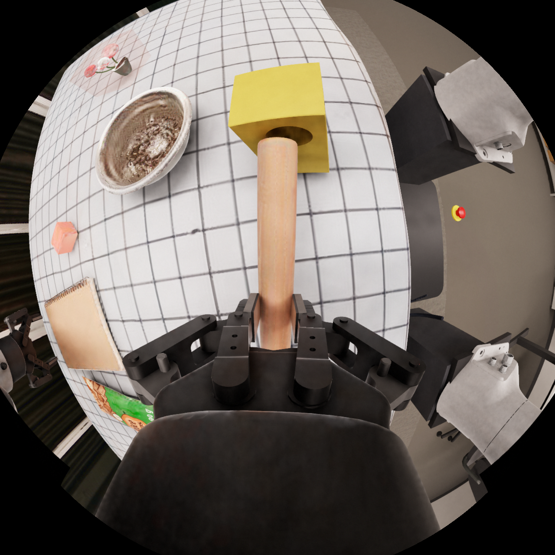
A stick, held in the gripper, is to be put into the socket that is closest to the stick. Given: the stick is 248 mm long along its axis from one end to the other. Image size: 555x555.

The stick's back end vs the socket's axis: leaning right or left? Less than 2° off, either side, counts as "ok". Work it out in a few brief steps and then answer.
Leading end at [277, 141]
50 mm back along its center line: [276, 210]
If it were straight, that would be at [276, 209]
The difference has a component of 0.2 px left
At about 1.5 px/mm, that's 0.2 / 1.5 = 0.1 mm
Its back end leans asin(0.1 / 50) = 0° that way
So: ok
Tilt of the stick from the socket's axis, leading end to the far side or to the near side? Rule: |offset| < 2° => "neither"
Near side
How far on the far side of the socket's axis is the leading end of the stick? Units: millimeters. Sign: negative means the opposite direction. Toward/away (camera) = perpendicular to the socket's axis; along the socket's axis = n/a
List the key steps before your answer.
Leading end at [277, 141], socket at [288, 137]
Gap along the axis ≈ 3.7 mm
Pushed straight in, it lands at [277, 136]
Its miss has a component of 0.5 px to the near side
Scale that way ≈ 0.67 px/mm
Offset = 0.5 / 0.67 = 0.7 mm
So: -0.7
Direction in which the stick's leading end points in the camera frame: [0.01, -0.93, -0.36]
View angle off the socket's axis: 60°
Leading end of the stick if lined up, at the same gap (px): [288, 141]
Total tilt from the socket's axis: 12°
